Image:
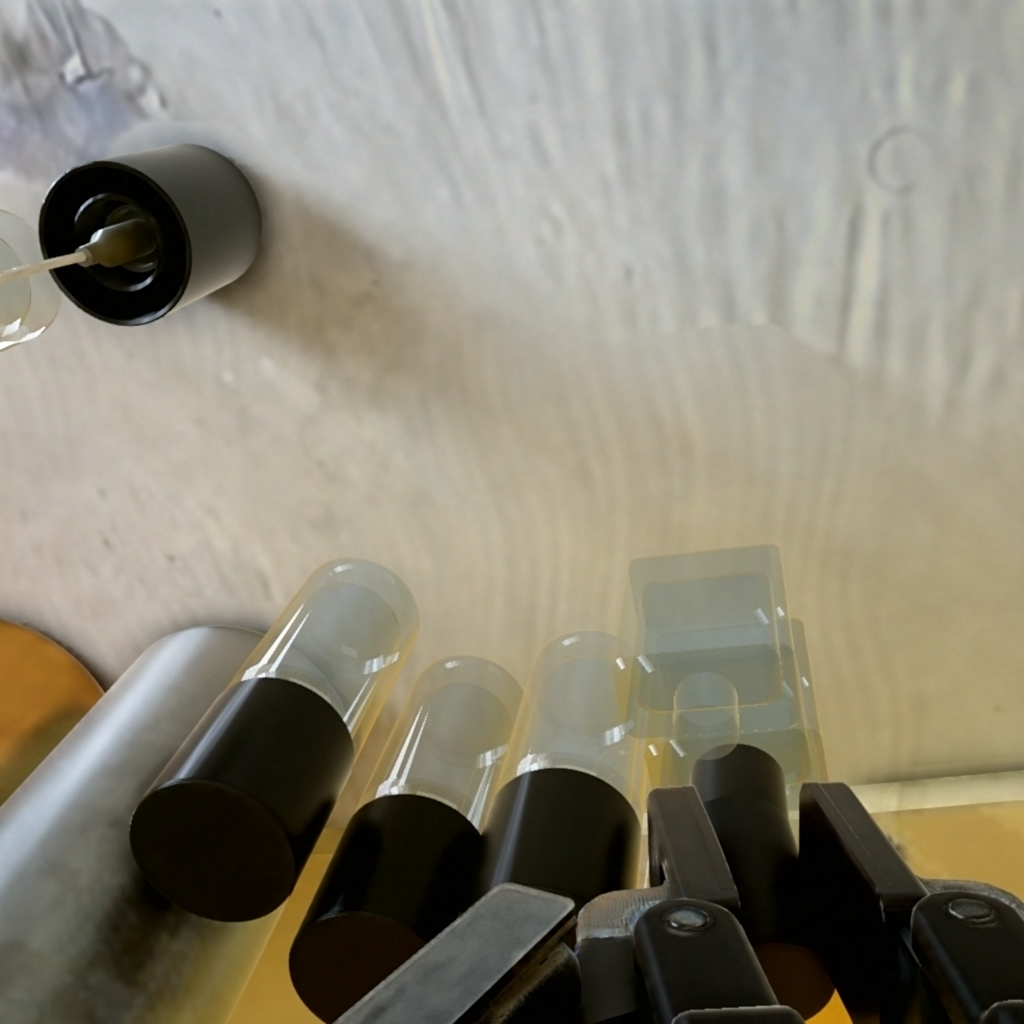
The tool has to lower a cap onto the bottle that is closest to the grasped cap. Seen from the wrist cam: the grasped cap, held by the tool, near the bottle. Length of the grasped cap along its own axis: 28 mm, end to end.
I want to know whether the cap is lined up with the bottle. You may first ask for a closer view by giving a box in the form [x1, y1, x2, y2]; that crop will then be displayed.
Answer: [520, 594, 950, 1024]
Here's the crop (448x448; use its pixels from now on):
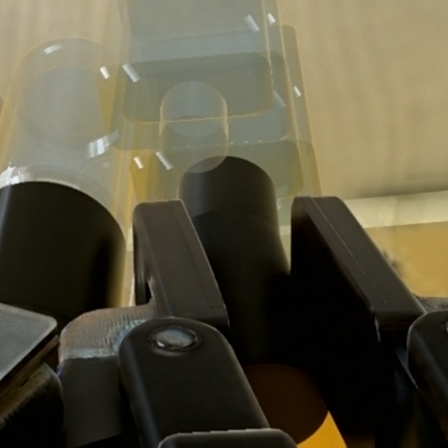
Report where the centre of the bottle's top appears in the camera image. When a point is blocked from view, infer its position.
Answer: (193, 144)
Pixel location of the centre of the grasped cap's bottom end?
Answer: (220, 256)
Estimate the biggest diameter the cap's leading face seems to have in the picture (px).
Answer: 126 px
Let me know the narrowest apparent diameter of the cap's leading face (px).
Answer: 90 px
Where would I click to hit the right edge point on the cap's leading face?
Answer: (283, 251)
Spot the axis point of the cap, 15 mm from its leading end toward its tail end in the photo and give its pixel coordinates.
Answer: (240, 335)
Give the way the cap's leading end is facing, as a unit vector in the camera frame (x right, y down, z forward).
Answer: [-0.01, -0.49, 0.87]
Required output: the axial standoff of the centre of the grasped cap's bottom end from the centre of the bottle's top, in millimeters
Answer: 33.4 mm
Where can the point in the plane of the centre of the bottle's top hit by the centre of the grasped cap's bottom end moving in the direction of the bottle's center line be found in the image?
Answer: (217, 133)
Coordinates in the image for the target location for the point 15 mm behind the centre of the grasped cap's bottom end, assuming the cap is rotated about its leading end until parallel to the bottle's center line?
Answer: (221, 327)
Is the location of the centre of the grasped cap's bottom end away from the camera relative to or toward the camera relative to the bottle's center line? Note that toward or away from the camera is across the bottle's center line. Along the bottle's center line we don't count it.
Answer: Toward
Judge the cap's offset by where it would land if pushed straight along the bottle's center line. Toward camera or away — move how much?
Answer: 2.5 mm away from the camera.
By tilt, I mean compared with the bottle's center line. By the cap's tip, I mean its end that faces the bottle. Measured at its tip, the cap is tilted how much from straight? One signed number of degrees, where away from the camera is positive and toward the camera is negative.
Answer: -7°
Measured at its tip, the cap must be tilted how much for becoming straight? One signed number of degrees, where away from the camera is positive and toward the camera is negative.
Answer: +7°
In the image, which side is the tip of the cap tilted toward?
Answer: Left
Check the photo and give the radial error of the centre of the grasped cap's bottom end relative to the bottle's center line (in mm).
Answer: 5.0 mm
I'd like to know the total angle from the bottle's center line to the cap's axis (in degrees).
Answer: 12 degrees
